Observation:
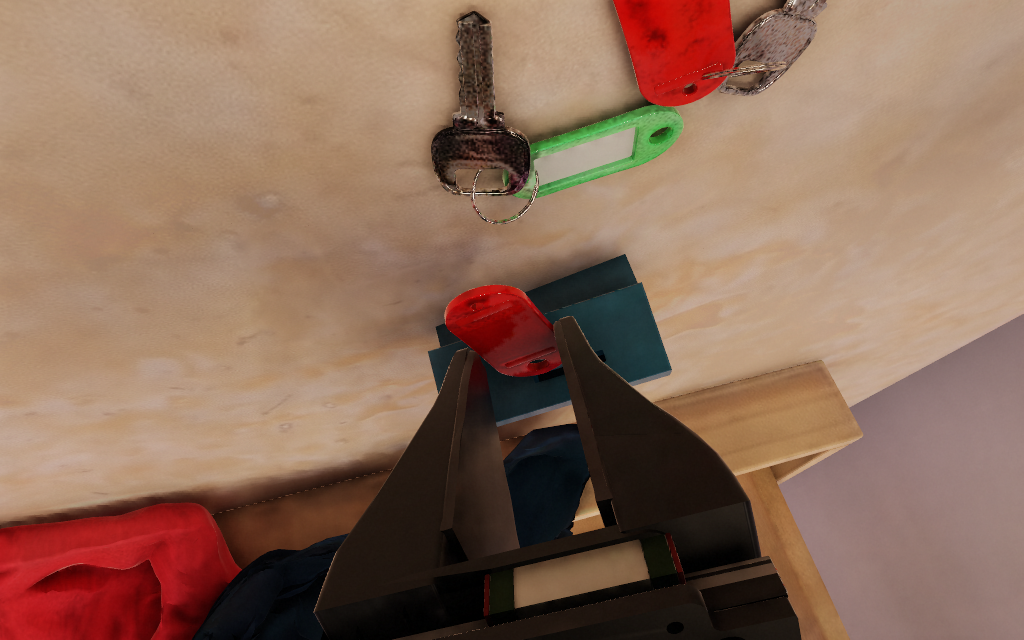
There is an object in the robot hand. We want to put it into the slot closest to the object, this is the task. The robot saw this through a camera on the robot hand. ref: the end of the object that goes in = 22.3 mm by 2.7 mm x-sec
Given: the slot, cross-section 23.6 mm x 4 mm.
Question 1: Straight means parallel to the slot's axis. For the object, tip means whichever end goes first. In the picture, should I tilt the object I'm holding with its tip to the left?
Yes
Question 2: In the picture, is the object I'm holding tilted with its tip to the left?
No
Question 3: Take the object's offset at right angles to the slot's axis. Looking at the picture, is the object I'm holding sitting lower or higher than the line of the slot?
lower
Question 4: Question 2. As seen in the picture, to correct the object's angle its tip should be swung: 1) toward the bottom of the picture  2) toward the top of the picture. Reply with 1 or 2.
2
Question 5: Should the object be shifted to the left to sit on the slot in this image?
No
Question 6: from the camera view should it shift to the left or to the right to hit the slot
to the right
